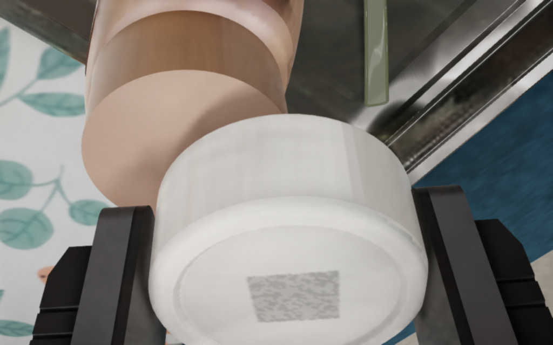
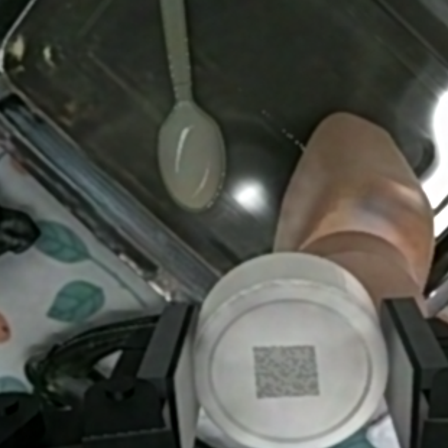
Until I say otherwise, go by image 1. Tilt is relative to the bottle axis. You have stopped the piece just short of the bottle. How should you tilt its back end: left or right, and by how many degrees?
Right, 3.5°

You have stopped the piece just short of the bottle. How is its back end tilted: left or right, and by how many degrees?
Left, 3.5°

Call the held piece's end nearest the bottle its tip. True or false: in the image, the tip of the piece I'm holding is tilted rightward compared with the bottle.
True

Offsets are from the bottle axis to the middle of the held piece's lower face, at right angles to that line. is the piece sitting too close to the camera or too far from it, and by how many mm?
too far from the camera, 1.6 mm

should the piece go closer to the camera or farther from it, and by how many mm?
closer to the camera, 1.6 mm

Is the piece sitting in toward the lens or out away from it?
out

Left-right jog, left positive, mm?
15.4 mm

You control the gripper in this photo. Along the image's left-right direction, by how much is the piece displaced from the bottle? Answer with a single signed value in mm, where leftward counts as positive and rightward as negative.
-15.4 mm

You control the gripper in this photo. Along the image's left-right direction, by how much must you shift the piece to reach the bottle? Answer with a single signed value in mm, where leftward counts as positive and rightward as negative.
+15.4 mm
